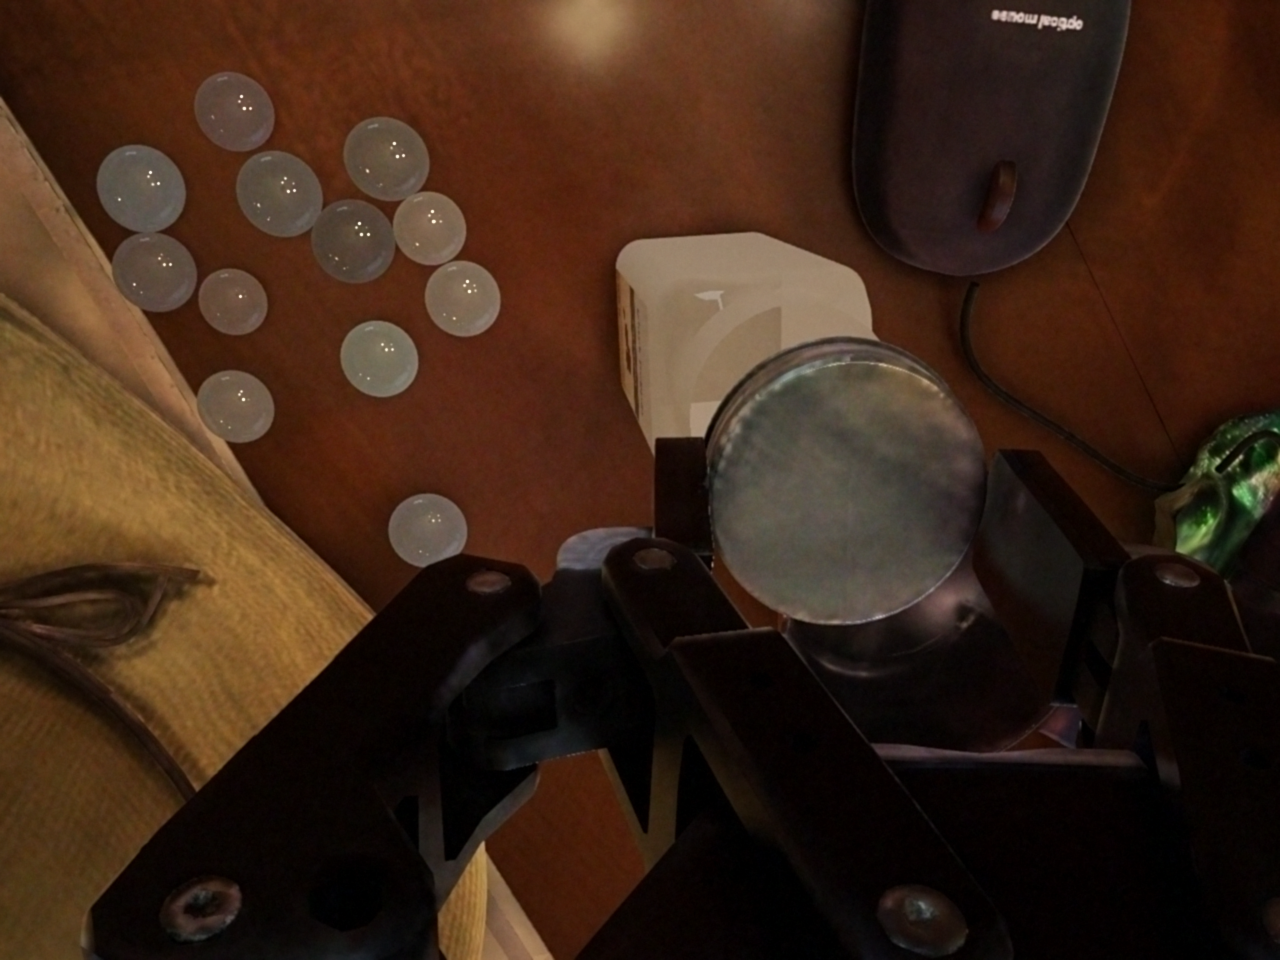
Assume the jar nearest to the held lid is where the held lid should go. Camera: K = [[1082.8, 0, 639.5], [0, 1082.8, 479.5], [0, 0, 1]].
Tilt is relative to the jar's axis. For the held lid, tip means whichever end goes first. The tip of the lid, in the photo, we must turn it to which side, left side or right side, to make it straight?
left

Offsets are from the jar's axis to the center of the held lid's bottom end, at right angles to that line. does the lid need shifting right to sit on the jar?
no

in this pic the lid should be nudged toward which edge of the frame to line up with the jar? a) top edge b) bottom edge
a

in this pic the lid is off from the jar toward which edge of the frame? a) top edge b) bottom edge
b
